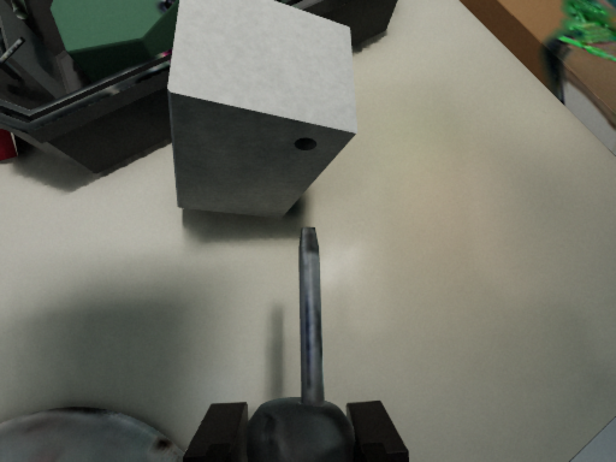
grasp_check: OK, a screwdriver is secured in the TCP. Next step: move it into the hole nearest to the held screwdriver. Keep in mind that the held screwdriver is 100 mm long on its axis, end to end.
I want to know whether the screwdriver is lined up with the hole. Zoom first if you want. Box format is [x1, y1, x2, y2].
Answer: [80, 60, 430, 410]
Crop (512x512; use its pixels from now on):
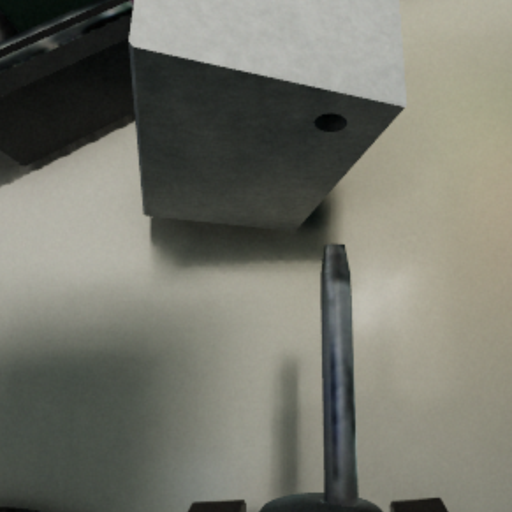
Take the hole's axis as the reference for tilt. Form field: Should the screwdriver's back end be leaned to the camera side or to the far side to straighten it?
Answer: The back end should be leaned 3° to the camera side.
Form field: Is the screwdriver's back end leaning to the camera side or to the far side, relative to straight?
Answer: The back end leans 3° to the far side.
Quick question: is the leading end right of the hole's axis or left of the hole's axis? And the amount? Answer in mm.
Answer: 0.4 mm right
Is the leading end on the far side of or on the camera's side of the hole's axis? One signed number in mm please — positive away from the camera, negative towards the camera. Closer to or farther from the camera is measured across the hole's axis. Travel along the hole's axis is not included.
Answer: -2.5
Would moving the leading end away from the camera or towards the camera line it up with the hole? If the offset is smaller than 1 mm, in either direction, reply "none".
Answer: away
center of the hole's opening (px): (330, 123)
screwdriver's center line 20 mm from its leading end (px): (336, 366)
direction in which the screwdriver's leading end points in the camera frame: [-0.01, -0.97, 0.23]
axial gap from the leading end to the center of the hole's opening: 25.2 mm
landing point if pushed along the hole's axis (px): (332, 115)
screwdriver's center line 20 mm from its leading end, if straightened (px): (337, 366)
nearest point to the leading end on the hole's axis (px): (332, 249)
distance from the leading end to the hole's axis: 2.5 mm
